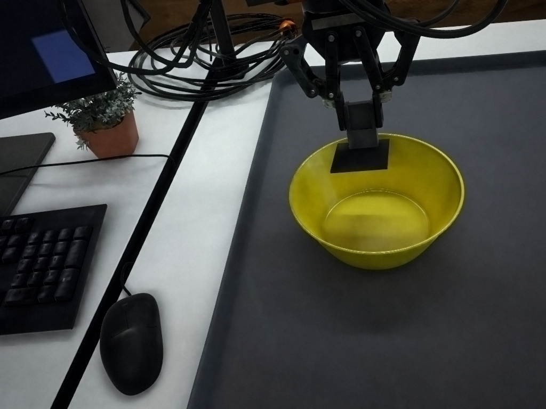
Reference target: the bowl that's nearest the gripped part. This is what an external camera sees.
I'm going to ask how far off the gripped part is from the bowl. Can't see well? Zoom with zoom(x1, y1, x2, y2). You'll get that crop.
zoom(230, 70, 530, 370)
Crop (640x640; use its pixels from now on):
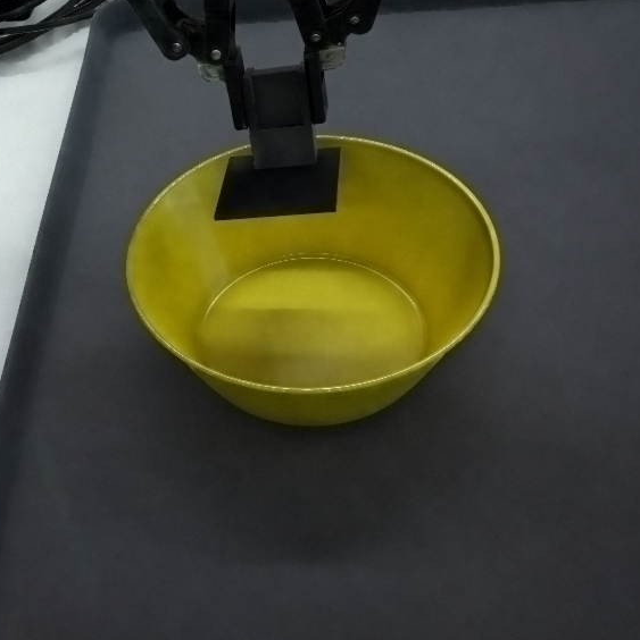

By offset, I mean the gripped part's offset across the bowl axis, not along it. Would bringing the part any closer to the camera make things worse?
No

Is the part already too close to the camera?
No

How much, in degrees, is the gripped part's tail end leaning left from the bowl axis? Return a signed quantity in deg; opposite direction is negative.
4

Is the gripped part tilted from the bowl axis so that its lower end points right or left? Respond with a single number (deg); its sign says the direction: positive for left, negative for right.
-4

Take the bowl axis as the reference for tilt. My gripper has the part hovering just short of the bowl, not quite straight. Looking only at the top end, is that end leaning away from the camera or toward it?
Away from the camera.

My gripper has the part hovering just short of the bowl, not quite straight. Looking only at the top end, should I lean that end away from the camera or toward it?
Toward the camera.

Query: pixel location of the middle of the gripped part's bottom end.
[280, 189]

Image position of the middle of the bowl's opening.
[305, 248]

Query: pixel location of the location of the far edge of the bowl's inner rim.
[298, 138]

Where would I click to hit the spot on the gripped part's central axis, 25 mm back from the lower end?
[274, 143]

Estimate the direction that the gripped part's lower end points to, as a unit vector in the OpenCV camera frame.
[0.20, 0.86, 0.46]

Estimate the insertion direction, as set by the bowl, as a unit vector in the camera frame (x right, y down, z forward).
[0.18, 0.69, 0.70]

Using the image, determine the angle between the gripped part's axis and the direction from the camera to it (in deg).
66

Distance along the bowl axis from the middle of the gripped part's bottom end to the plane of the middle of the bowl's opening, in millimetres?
12 mm

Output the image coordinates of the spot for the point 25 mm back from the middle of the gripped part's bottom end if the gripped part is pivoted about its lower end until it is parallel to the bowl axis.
[277, 150]
